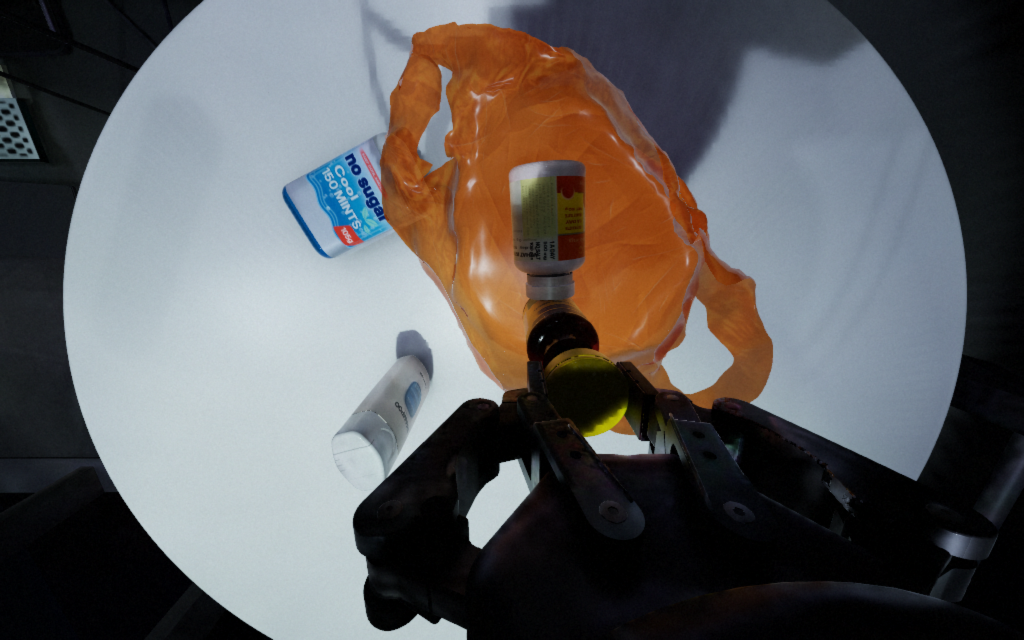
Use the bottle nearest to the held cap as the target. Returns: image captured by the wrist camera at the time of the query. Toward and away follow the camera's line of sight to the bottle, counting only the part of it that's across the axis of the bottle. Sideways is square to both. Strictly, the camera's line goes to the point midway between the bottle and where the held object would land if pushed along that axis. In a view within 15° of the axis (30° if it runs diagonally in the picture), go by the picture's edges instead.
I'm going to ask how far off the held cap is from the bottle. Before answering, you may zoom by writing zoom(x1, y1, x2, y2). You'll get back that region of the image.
zoom(480, 270, 630, 420)
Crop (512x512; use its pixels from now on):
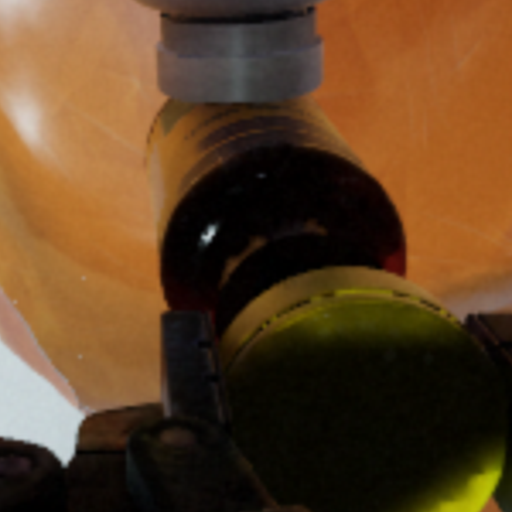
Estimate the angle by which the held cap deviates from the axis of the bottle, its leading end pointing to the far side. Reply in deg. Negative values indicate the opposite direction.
+4
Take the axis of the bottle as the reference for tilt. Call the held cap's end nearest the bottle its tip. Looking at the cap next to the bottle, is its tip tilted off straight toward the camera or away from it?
Its tip is tilted off away from the camera.
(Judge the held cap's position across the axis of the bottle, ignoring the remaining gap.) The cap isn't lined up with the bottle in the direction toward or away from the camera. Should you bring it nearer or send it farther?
Farther
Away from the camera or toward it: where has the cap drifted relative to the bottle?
Toward it
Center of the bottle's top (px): [305, 318]
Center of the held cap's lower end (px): [340, 395]
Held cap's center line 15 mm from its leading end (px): [364, 444]
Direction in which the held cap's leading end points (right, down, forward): [0.00, -0.24, 0.97]
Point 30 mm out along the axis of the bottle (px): [339, 402]
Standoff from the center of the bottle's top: 36 mm
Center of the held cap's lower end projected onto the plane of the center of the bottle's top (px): [299, 294]
